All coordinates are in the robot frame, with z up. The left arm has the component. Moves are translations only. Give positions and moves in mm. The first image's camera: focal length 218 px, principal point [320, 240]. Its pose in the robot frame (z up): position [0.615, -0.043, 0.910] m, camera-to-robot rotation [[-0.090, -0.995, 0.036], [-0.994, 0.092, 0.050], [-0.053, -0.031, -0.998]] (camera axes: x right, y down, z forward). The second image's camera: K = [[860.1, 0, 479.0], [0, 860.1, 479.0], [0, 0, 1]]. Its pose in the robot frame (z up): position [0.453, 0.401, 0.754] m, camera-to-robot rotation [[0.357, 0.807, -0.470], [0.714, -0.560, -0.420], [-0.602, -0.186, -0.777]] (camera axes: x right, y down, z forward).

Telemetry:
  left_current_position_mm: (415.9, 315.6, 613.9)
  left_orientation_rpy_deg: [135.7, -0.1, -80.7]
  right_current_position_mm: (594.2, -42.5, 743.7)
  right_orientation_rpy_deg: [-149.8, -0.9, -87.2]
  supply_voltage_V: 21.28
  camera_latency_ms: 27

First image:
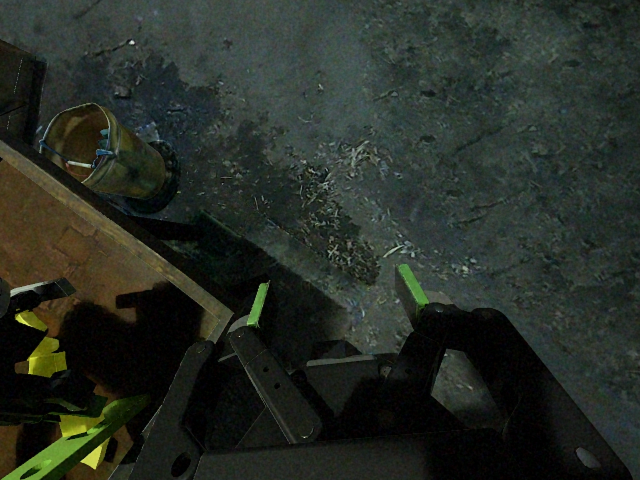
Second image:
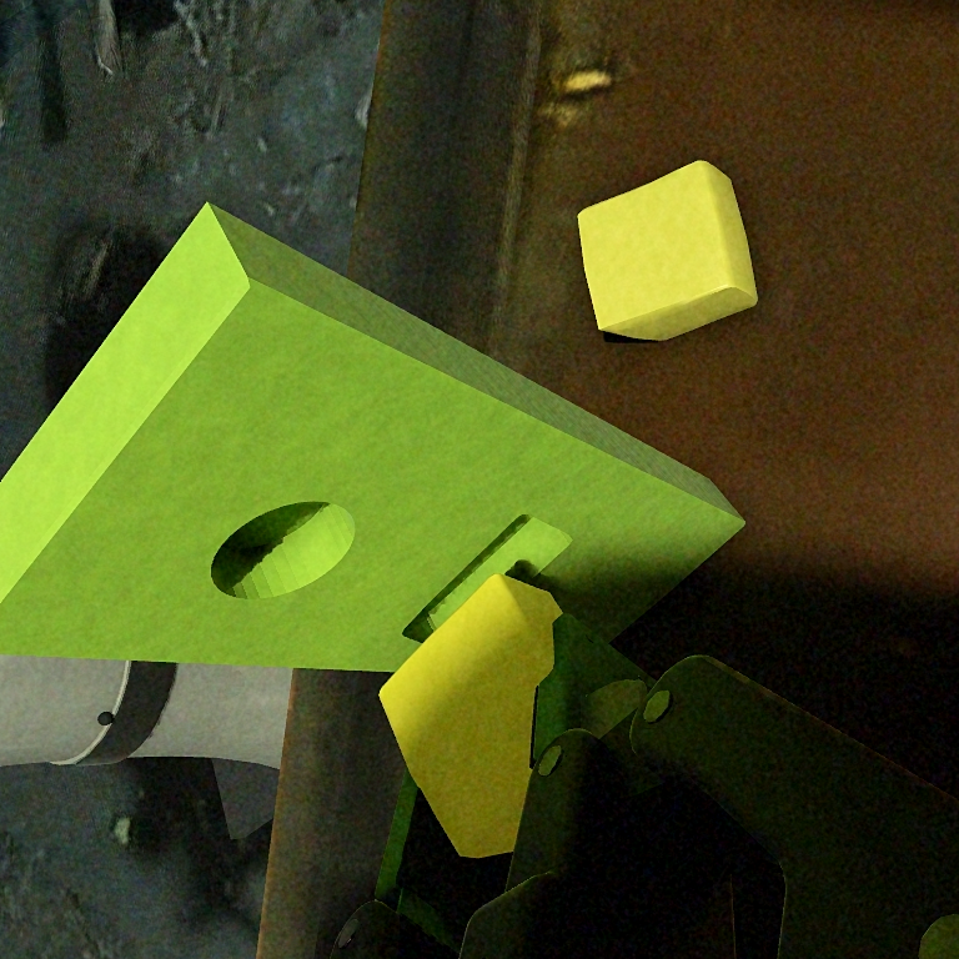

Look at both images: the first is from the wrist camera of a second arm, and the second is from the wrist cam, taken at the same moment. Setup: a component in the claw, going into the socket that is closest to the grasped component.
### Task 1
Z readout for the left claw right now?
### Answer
613.9 mm
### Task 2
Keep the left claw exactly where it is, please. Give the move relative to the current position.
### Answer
(0.0, 0.0, 0.0)
